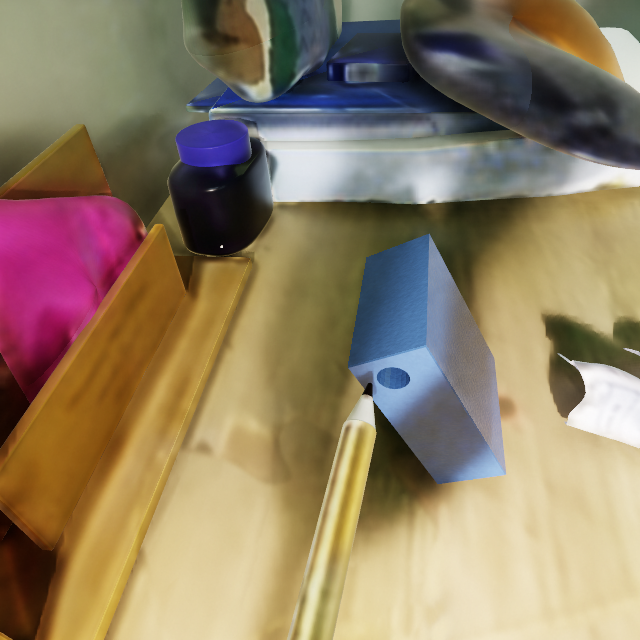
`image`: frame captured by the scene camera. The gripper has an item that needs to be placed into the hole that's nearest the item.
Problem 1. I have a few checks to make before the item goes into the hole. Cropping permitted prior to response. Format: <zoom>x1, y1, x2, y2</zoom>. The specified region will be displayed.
<zoom>300, 320, 470, 490</zoom>
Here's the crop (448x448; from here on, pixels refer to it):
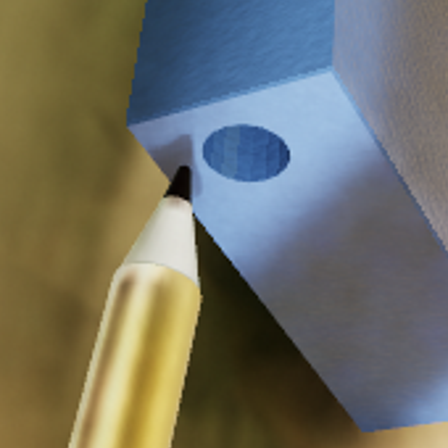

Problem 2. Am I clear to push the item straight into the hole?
Not yet. Swing the item's tail end 5° right and 5° closer to the camera, pivoting on its leading end. Shift the item 6.1 mm right and 5.0 mm farther from the camera. Then push it straight in.

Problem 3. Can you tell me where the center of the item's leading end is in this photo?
[185, 165]

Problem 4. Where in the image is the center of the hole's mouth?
[246, 153]

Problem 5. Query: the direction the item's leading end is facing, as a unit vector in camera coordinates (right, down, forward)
[0.25, -0.73, 0.64]

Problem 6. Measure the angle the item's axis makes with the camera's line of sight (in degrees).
55

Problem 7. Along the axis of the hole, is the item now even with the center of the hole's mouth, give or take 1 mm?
no

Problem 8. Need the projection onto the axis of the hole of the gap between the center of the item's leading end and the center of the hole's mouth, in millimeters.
6.7

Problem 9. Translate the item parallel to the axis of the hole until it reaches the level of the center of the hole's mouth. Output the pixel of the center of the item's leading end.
[191, 116]

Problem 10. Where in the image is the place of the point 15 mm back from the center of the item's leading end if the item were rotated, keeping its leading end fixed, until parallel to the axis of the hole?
[170, 288]

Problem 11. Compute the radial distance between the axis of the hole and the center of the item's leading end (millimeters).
7.9
